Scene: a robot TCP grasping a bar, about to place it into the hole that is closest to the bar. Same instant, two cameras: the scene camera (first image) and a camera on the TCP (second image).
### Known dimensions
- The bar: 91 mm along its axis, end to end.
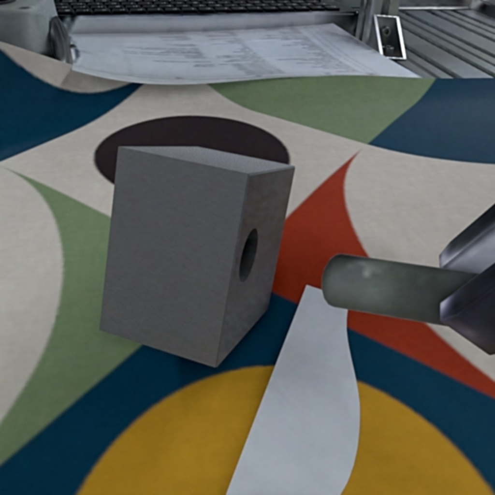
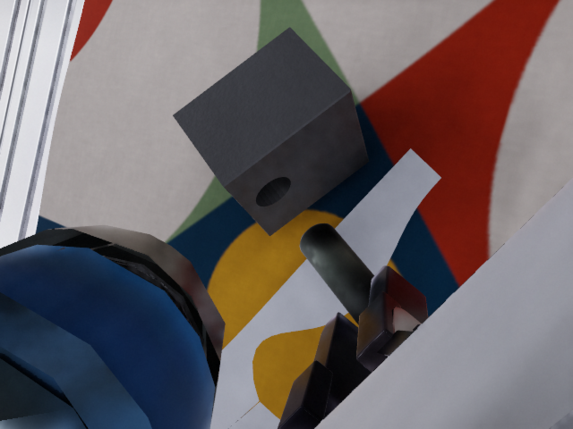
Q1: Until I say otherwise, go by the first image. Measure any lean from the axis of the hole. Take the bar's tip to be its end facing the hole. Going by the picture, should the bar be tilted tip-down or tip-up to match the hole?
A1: tip-up
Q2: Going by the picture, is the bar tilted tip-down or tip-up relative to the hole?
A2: tip-down
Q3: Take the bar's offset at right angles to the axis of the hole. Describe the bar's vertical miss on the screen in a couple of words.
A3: Too far down
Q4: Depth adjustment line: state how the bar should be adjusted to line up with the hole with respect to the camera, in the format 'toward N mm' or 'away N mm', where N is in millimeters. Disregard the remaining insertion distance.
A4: toward 2.6 mm
